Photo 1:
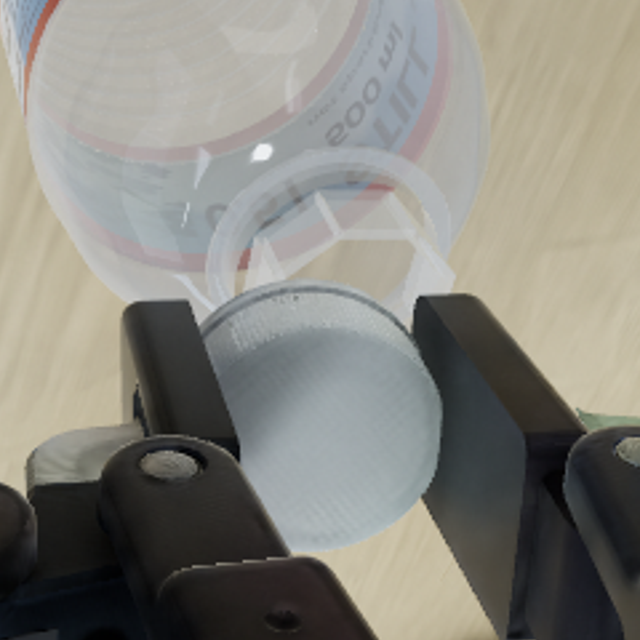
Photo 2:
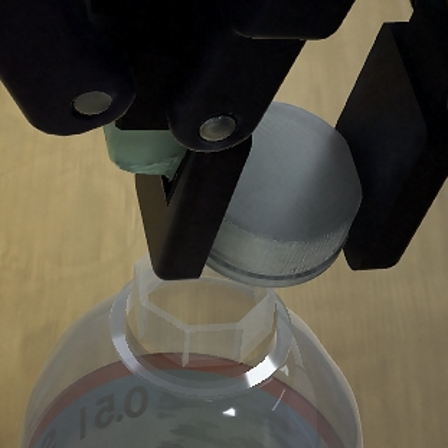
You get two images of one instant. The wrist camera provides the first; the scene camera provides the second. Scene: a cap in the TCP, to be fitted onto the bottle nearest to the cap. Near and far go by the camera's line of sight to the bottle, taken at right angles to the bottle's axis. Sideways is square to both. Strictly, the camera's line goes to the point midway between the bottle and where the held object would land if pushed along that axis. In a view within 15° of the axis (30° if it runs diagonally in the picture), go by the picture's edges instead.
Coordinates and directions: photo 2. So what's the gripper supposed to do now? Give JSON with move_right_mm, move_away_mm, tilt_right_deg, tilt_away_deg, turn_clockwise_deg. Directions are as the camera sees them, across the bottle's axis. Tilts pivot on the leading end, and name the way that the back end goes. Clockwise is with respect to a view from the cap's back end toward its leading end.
{"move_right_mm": -7.5, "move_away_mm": -7.6, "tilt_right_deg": -10, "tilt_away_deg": 11, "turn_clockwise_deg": 0}
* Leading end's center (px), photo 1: (295, 395)
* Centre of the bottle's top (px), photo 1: (356, 308)
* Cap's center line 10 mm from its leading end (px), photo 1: (312, 435)
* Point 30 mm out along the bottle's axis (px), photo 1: (448, 477)
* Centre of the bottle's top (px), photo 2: (204, 279)
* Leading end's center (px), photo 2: (258, 211)
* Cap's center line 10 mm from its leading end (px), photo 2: (274, 176)
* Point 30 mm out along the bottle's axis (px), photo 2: (216, 140)
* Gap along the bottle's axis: 9.3 mm
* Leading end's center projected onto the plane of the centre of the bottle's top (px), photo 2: (253, 251)
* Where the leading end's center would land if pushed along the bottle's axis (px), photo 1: (273, 347)

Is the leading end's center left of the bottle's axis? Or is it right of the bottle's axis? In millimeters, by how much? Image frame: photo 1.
10.7 mm left

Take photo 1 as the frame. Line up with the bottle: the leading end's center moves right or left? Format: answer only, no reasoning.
Right
